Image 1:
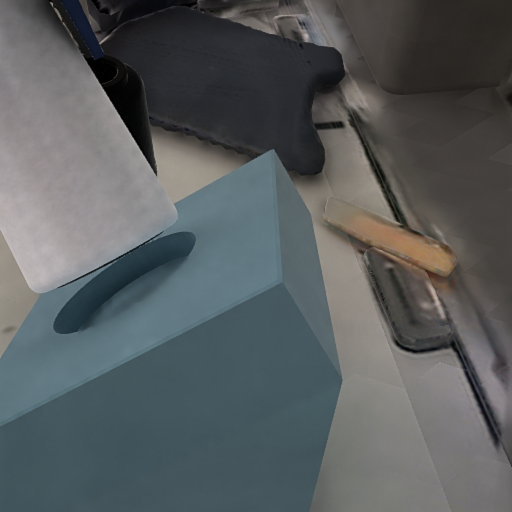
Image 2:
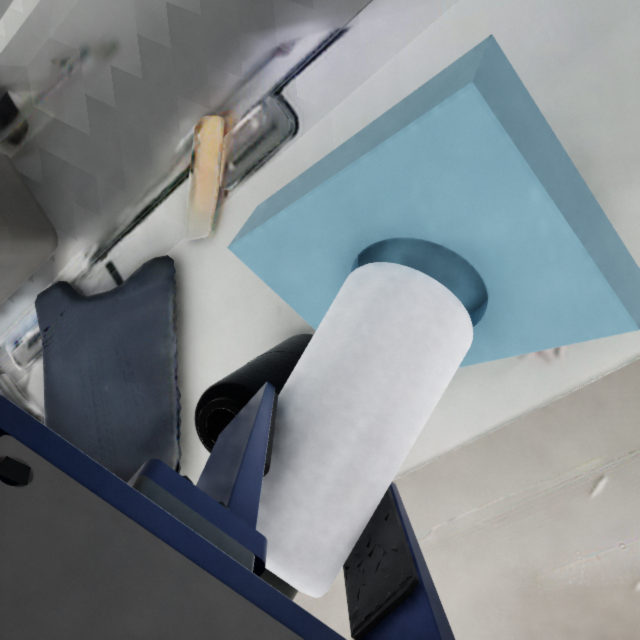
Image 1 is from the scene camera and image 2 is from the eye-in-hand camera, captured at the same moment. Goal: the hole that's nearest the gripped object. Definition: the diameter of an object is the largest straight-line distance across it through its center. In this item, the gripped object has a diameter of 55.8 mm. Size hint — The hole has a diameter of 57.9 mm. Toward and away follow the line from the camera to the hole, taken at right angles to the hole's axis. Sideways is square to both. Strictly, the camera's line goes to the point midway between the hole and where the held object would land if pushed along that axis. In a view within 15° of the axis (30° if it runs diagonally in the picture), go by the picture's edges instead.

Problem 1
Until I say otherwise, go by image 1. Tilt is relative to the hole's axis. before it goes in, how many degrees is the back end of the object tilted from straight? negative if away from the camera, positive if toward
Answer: -10°

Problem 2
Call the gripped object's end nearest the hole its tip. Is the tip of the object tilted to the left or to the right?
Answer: The tip is tilted to the left.
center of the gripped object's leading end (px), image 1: [110, 258]
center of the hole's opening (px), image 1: [124, 279]
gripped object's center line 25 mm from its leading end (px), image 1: [74, 194]
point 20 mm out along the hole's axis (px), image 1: [91, 233]
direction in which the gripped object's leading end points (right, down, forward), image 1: [0.46, 0.88, 0.15]
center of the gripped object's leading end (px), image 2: [410, 307]
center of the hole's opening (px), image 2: [415, 292]
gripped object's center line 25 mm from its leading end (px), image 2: [382, 354]
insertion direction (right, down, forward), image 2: [0.36, -0.73, 0.58]
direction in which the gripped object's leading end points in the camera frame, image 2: [0.51, -0.75, 0.43]
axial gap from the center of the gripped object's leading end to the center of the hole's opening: 9 mm
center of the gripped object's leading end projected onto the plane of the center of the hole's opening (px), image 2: [415, 291]
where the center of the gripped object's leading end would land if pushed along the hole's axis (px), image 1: [125, 279]
